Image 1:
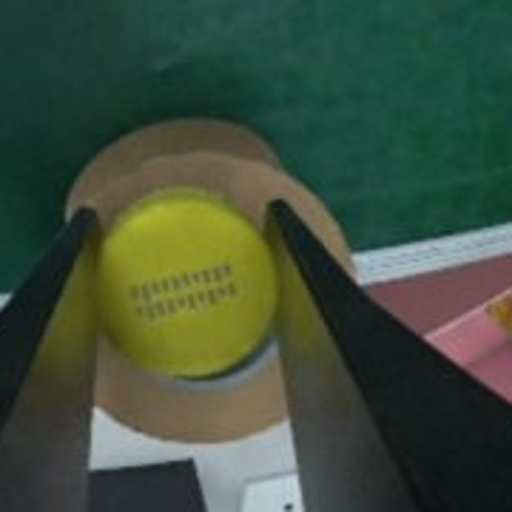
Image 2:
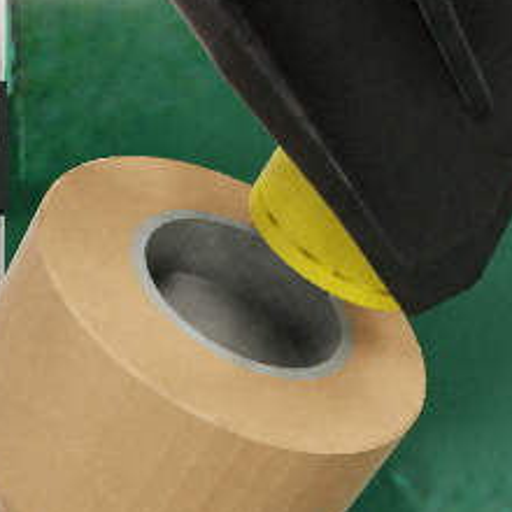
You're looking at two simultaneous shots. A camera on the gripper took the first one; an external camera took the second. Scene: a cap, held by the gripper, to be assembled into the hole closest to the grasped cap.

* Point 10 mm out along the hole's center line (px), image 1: x=205, y=321
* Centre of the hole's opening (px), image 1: x=203, y=307
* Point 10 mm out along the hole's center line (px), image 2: x=276, y=242
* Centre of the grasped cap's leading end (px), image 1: x=184, y=268
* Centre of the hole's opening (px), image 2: x=246, y=290
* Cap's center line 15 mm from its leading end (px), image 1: x=184, y=286
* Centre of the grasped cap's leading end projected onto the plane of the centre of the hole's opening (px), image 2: x=304, y=293
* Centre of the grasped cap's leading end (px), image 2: x=337, y=243
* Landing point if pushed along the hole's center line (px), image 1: x=183, y=257
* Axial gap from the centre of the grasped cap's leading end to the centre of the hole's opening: 11.1 mm
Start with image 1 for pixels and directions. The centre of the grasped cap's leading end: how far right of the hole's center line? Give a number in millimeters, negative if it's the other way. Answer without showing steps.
-4.2
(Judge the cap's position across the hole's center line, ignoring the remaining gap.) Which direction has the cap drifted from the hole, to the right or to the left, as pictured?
It has drifted to the left.
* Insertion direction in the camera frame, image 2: [-0.52, 0.72, 0.46]
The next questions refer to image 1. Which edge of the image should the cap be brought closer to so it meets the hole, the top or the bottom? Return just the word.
bottom
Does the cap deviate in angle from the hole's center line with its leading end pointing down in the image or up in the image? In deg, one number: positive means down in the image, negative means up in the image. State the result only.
0
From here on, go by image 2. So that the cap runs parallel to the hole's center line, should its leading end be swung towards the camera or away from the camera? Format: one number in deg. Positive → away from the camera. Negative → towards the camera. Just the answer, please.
+1
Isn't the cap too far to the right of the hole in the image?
Yes
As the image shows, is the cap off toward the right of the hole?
Yes
